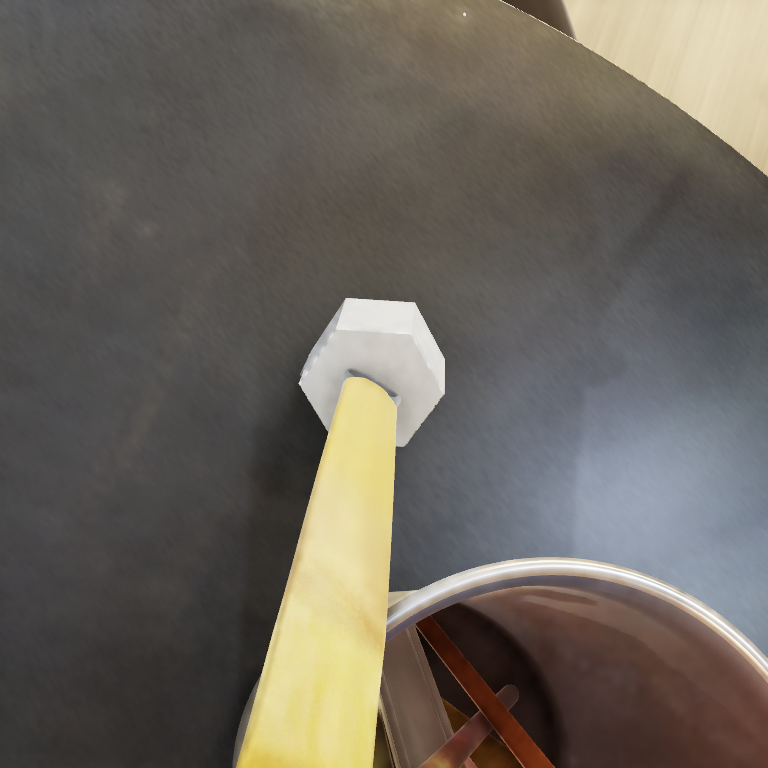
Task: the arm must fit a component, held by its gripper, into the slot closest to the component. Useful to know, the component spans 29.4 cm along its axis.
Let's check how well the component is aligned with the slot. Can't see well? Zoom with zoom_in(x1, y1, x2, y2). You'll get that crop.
zoom_in(290, 360, 480, 550)
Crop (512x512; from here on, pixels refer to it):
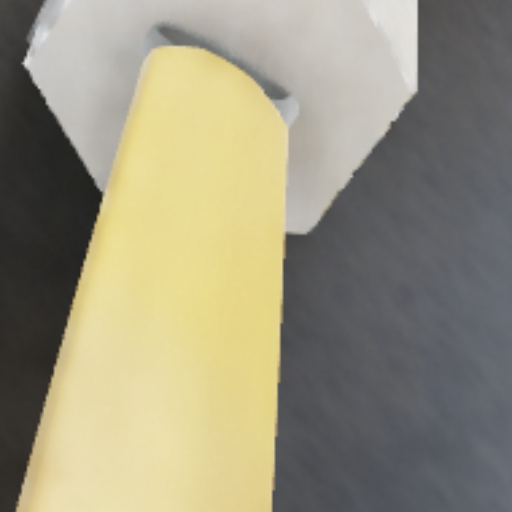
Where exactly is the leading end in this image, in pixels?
(217, 82)
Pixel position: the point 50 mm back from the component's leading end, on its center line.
(180, 262)
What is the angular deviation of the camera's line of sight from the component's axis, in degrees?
23°
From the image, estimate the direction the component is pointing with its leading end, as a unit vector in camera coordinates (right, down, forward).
[0.06, -0.37, 0.93]
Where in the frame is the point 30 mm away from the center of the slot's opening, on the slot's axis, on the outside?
(196, 192)
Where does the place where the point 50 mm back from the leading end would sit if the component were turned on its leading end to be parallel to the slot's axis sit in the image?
(177, 286)
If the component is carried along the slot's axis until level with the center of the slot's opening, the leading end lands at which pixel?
(220, 67)
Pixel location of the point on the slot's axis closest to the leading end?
(215, 94)
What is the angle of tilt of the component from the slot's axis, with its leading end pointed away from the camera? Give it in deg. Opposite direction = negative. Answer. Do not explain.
3
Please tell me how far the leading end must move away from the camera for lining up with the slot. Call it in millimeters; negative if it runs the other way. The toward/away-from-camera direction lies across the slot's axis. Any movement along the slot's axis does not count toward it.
1.8
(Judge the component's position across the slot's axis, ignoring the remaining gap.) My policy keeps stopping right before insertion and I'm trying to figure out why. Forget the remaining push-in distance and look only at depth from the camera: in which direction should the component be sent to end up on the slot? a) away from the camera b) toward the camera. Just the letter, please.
a
